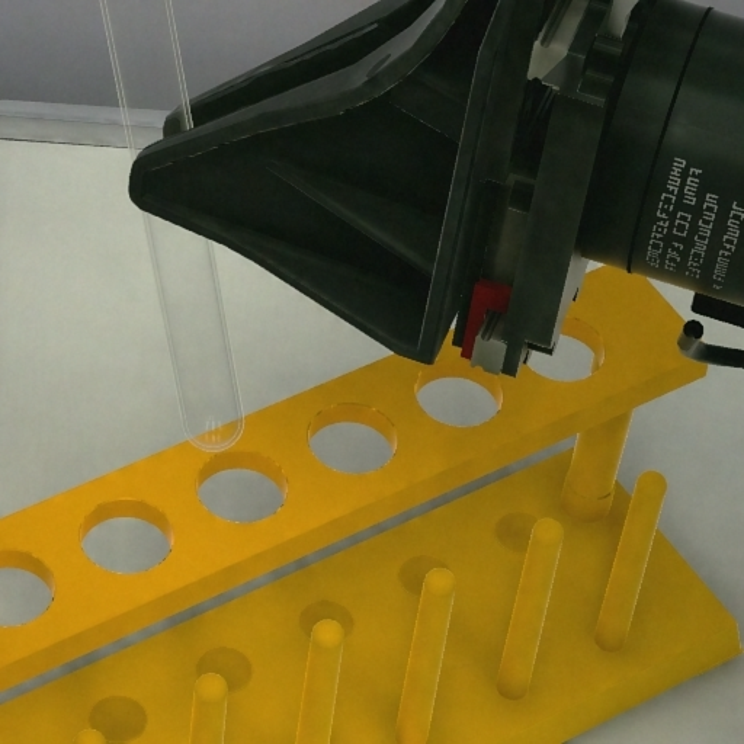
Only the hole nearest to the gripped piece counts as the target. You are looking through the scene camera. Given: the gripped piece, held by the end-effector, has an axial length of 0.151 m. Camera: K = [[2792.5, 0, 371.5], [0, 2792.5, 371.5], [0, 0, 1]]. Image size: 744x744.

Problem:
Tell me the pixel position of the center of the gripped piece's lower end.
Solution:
(217, 445)

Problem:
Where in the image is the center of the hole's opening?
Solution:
(241, 485)

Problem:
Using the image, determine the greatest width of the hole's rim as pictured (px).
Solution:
91

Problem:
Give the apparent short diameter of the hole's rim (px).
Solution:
71

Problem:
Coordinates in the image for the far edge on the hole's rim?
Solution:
(244, 450)

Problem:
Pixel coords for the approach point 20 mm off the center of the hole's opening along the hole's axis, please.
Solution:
(247, 433)

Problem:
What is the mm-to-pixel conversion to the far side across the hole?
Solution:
3.2

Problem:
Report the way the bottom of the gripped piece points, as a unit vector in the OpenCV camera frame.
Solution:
[0.11, 0.79, 0.60]

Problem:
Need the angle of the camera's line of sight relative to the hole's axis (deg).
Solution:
39

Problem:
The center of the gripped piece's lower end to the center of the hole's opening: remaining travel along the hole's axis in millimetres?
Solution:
10 mm

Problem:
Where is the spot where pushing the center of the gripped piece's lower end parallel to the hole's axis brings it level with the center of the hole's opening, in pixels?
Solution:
(215, 470)

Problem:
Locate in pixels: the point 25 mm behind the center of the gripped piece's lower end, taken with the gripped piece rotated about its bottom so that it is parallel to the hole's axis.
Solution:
(223, 377)

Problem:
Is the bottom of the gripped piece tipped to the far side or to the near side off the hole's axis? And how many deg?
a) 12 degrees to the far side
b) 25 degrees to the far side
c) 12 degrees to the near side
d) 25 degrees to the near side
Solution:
c

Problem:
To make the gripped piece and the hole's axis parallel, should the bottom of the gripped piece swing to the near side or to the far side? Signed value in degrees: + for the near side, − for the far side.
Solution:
-12

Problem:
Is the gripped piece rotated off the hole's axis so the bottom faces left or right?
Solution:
right

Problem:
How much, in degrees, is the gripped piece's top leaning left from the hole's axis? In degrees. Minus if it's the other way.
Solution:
12

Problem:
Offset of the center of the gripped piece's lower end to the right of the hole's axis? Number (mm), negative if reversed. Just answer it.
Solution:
-7

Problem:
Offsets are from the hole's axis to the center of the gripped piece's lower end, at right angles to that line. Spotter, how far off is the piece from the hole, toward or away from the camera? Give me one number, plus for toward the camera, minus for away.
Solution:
-4 mm
